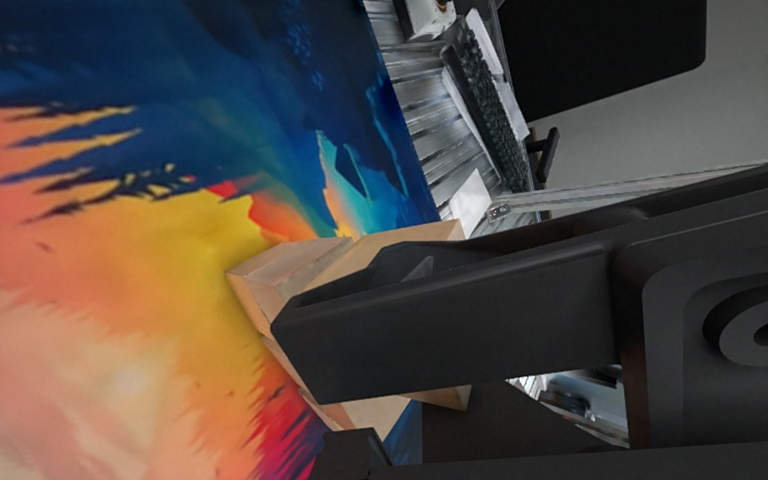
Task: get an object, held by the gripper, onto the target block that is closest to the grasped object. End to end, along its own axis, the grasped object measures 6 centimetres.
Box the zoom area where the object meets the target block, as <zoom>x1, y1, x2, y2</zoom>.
<zoom>200, 190, 420, 410</zoom>
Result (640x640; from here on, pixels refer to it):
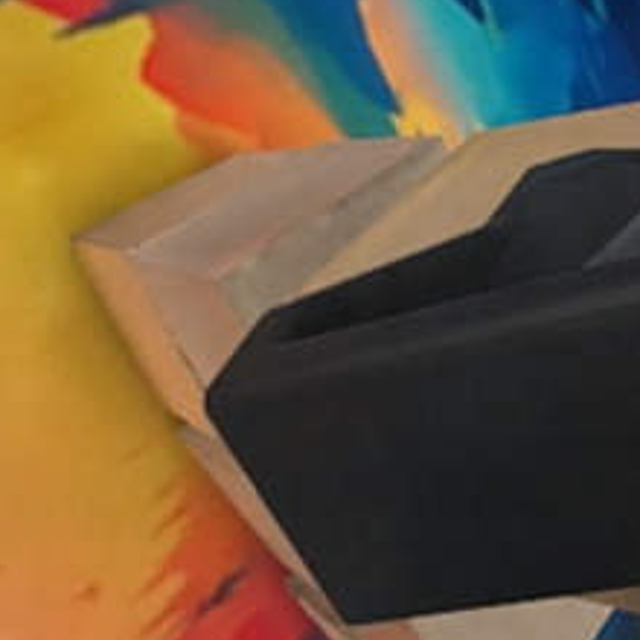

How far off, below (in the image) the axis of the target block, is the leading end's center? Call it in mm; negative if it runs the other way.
-0.3

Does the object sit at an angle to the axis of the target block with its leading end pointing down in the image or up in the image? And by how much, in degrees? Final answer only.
Down, 10°

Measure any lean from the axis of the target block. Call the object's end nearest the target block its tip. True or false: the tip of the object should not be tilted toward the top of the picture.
False

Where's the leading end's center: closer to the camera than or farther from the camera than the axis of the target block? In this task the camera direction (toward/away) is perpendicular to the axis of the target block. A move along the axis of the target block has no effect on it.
Closer

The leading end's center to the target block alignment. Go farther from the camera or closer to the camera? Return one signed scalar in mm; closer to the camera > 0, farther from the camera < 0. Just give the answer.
-2.4

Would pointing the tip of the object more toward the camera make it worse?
Yes

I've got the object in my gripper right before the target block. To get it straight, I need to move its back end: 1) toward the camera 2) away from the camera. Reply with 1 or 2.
1
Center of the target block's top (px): [402, 320]
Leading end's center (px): [457, 332]
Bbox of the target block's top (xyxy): [212, 131, 540, 528]
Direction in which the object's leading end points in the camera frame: [-0.82, 0.13, 0.56]
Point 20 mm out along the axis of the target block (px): [459, 334]
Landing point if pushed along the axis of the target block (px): [393, 316]
